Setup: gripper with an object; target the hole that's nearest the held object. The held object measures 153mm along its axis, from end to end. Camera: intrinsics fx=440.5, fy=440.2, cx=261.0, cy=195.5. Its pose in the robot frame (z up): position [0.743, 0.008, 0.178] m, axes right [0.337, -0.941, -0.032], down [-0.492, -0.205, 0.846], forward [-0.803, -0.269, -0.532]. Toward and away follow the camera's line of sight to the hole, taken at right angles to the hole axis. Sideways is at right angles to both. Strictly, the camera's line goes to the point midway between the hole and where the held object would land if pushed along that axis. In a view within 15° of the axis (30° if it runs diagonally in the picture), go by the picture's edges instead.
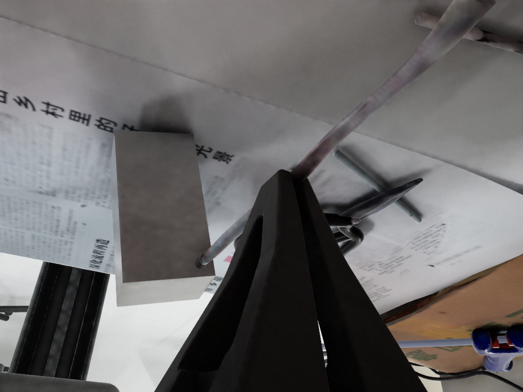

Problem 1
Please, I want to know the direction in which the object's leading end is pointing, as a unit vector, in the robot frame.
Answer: [-0.99, 0.11, -0.04]
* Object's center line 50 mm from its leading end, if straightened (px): [235, 208]

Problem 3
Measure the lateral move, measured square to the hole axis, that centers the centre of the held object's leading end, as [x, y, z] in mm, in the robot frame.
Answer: [0.0, 0.2, -0.9]
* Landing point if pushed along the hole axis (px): [200, 264]
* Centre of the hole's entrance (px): [200, 262]

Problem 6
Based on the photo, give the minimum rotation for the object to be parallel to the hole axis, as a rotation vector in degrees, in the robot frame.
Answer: [0, 2, 7]

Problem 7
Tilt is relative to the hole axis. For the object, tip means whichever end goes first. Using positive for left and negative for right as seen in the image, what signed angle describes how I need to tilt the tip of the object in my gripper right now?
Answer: -7°

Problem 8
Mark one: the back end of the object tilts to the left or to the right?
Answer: right
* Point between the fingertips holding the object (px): [284, 179]
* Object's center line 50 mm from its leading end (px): [249, 216]
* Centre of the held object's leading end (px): [203, 260]
